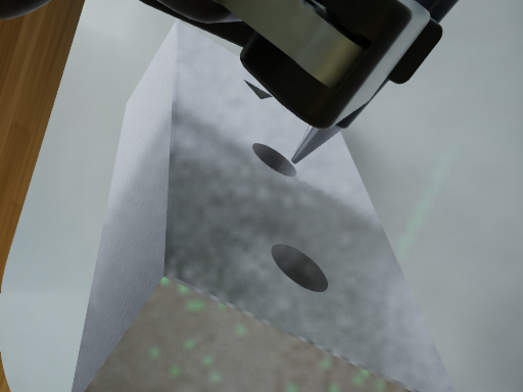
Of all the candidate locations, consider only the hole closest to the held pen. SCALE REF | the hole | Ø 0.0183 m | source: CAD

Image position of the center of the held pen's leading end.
[292, 162]

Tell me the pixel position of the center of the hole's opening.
[274, 159]

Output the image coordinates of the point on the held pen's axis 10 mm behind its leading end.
[312, 140]

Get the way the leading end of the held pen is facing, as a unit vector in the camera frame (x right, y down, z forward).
[-0.63, 0.73, 0.27]

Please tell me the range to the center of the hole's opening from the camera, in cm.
25.3 cm

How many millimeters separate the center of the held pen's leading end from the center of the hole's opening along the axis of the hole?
4.2 mm

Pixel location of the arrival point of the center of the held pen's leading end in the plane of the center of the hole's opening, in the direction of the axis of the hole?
[285, 172]

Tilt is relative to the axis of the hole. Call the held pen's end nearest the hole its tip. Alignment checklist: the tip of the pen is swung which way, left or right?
left

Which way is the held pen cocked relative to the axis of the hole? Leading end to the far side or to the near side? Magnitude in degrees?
Near side, 6°

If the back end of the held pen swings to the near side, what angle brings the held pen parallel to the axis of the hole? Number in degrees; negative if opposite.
6

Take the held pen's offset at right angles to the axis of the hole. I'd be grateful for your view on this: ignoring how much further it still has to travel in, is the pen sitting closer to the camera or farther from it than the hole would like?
closer

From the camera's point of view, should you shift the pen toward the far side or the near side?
The far side
